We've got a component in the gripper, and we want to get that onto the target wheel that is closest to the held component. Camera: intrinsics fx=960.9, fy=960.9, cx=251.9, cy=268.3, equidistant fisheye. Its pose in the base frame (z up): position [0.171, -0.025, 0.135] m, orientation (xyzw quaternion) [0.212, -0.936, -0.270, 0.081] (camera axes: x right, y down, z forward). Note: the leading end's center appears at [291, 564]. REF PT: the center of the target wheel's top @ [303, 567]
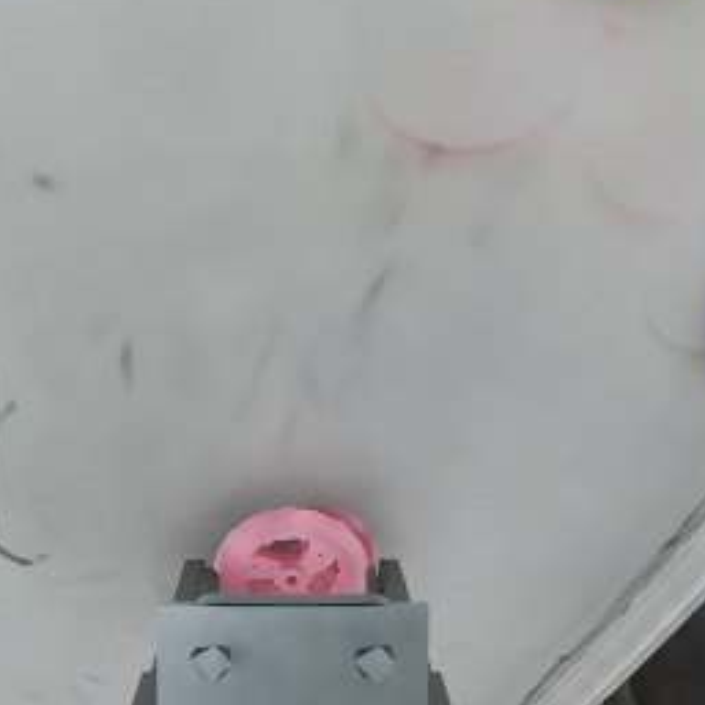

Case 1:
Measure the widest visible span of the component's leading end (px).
149 px
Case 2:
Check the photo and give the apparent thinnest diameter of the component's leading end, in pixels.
113 px
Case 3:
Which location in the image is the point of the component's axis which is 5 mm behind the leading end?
[291, 580]
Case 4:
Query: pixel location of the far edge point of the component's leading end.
[296, 618]
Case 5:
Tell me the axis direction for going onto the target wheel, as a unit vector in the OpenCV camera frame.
[-0.04, -0.54, 0.84]
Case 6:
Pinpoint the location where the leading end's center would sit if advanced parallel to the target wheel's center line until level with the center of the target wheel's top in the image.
[290, 546]
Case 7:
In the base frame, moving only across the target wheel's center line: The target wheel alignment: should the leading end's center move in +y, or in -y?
+y
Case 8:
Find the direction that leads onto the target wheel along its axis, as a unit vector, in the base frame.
[0.00, 0.00, -1.00]
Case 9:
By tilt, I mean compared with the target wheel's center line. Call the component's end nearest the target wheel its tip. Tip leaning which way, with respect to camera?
Away from the camera.
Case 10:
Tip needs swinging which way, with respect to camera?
Toward the camera.
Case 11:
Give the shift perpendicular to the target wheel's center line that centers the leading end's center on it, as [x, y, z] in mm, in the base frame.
[-5.9, 5.0, 0.0]
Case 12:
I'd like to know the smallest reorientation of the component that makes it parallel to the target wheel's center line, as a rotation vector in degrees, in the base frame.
[-8, -8, 0]
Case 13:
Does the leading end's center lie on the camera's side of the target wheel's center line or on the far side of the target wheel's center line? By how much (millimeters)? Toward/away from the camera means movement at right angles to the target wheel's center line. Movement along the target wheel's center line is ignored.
Camera's side, 7 mm
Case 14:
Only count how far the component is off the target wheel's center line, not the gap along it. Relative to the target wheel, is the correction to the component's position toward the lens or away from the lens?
Away from the lens
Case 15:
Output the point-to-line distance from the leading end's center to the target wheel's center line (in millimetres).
8 mm
